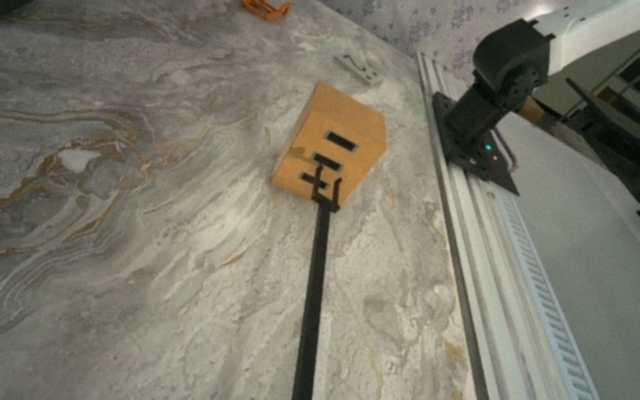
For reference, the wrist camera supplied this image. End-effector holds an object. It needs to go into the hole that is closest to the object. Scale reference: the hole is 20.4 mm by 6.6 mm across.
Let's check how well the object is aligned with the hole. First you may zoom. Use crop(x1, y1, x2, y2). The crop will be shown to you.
crop(270, 130, 420, 280)
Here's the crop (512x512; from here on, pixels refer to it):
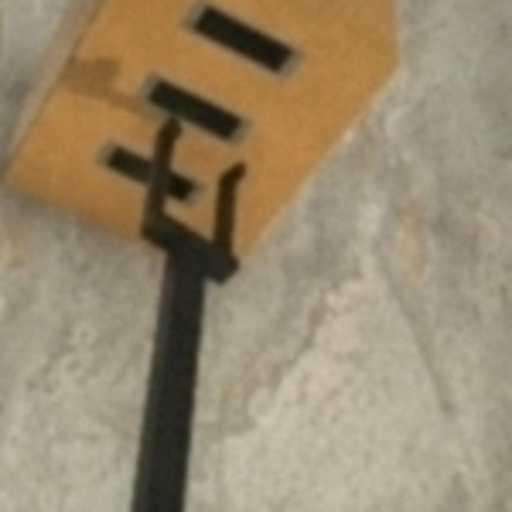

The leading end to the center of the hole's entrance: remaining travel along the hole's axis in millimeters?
11.1 mm

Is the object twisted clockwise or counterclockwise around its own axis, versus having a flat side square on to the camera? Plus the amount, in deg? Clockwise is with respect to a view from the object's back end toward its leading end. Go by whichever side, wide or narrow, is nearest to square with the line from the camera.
clockwise, 32°

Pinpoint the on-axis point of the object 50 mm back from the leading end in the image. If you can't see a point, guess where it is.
(182, 313)

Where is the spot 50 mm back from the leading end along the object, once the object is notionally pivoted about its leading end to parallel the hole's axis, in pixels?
(178, 318)

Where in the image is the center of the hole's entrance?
(194, 110)

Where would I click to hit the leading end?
(201, 146)

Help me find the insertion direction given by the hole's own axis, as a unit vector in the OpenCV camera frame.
[0.10, -0.67, 0.74]

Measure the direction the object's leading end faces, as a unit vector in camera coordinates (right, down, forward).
[0.09, -0.65, 0.76]

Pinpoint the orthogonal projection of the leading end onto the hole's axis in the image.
(190, 141)

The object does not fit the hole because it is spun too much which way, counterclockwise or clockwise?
clockwise

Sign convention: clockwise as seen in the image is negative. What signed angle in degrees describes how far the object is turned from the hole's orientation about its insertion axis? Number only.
-9

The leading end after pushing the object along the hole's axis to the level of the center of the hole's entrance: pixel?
(205, 115)

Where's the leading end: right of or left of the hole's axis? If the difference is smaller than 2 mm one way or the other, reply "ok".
right
